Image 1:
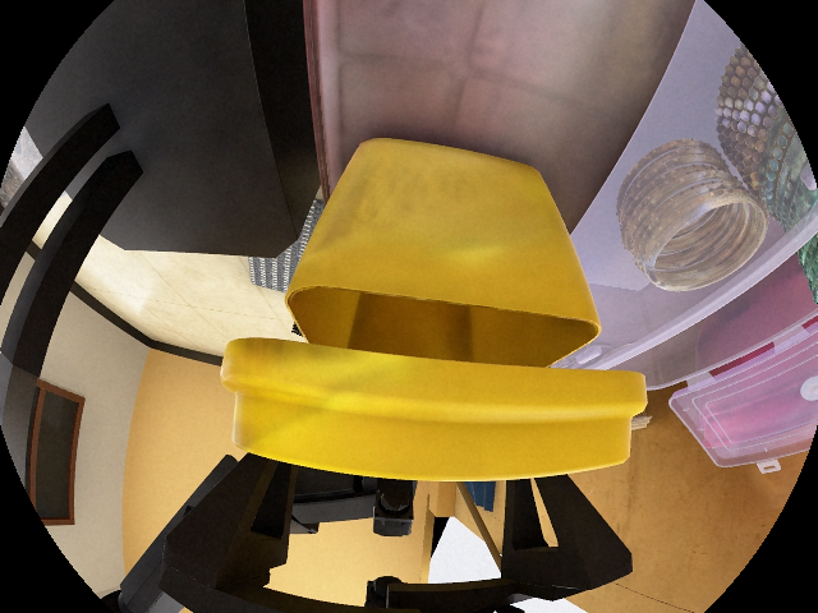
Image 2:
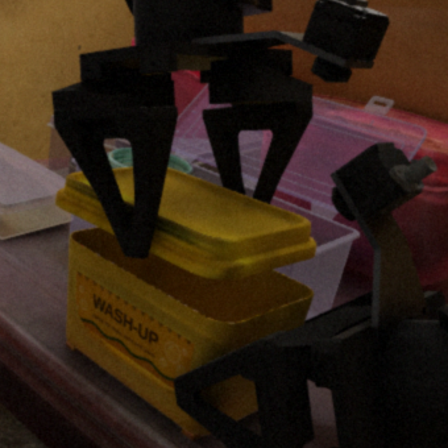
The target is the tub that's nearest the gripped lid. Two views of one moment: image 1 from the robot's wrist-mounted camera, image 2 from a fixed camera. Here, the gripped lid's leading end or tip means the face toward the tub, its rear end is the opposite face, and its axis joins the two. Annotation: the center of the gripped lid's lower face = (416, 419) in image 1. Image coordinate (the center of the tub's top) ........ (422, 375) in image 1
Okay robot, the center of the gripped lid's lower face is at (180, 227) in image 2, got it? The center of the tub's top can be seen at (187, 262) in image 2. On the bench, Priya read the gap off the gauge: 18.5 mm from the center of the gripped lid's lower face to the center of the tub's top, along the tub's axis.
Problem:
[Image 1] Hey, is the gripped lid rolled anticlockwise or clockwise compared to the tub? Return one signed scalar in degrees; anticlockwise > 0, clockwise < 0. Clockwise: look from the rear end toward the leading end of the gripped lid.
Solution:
-1
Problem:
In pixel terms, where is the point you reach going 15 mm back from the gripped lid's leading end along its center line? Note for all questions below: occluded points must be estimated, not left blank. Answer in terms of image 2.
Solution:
(183, 201)
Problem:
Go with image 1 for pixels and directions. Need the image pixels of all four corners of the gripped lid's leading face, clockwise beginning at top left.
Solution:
(194, 315), (670, 367), (473, 437), (320, 423)
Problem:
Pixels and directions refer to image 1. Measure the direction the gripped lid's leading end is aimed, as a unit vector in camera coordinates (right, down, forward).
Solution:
[0.08, -0.86, 0.50]
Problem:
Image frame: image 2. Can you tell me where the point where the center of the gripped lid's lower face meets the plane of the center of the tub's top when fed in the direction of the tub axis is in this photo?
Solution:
(174, 257)
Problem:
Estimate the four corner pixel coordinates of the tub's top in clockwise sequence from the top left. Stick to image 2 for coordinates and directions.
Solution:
(58, 233), (161, 215), (324, 293), (225, 329)
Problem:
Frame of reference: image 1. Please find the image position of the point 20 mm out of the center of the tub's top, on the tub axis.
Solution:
(418, 425)
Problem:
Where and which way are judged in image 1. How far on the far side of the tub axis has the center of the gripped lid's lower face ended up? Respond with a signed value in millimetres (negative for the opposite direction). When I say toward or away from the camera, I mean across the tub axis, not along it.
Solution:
-8
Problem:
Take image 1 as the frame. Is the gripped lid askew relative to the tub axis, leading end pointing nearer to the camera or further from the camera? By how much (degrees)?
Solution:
Further, 2°
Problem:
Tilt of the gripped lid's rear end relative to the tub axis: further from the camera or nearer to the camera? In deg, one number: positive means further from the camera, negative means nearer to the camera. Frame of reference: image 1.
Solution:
-2
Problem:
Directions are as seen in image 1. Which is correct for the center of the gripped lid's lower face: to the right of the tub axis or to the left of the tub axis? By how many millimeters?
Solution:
Left, 1 mm
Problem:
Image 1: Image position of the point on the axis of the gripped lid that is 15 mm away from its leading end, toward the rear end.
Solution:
(413, 460)
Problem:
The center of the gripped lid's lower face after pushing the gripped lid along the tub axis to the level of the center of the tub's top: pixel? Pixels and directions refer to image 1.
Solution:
(419, 370)
